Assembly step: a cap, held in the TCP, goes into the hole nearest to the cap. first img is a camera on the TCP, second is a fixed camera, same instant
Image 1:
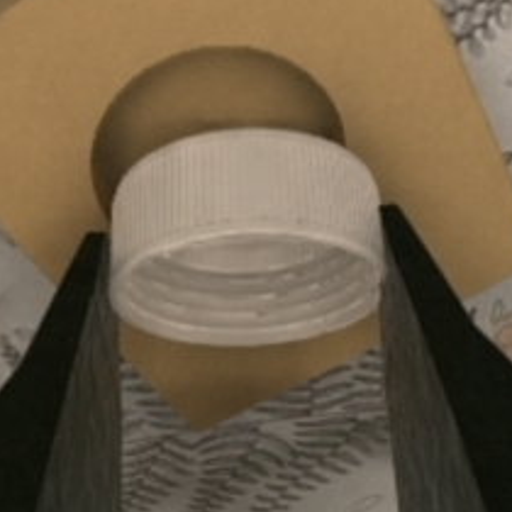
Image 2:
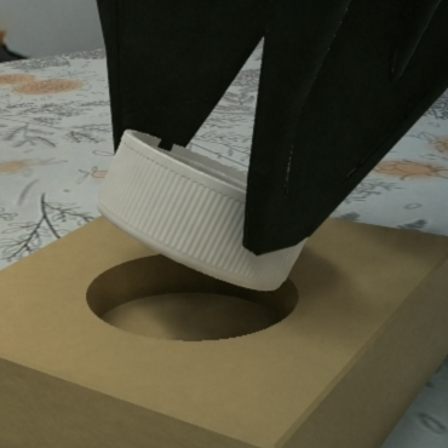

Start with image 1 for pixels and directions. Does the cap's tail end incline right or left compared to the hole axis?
left
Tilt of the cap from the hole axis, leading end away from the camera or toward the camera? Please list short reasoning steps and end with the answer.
If it were straight, the cap would be seen about 33° from end-on
It's seen about 60° from end-on
Its tail end leans 60 - 33 = 27° away from the camera, so its leading end points toward the camera
Answer: toward
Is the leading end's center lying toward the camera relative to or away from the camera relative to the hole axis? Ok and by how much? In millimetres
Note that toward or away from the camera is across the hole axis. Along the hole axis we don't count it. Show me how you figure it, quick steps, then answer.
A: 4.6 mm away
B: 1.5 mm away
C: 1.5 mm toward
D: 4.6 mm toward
Image 1: leading end at (245, 198), hole at (220, 165)
Image 2: leading end at (184, 245), hole at (189, 291)
Let g be the gap along the axis, d the offset away from image 1's camera, and s the offset to the right in image 1
s ≈ 2.7 mm
In image 1 it looks 5.6 mm out along the axis: 0.5 g + 0.86 d - 0.02 s = 5.6
In image 2 it looks 9.2 mm out along the axis: 0.9 g + 0.28 d + 0.32 s = 9.2
Solving: g = 8.8 mm, d = 1.5 mm
Answer: B
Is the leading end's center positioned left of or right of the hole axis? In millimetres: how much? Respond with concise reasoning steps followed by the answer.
Leading end at (245, 198), hole at (220, 165)
Gap along the axis ≈ 8.8 mm
Pushed straight in, it lands at (238, 169)
Its miss has a component of 16.9 px right
Scale that way ≈ 6.25 px/mm
Offset = 16.9 / 6.25 = 2.7 mm
Answer: right, 2.7 mm
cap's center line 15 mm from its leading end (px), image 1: (250, 288)
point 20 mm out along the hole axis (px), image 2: (187, 197)
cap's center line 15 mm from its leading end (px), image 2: (217, 177)
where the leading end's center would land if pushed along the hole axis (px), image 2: (185, 285)
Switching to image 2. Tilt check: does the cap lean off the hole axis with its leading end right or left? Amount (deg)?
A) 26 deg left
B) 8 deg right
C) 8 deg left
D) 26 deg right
A
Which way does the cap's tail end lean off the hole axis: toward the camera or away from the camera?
away
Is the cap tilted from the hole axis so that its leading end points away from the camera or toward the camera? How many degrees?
toward, 11 deg
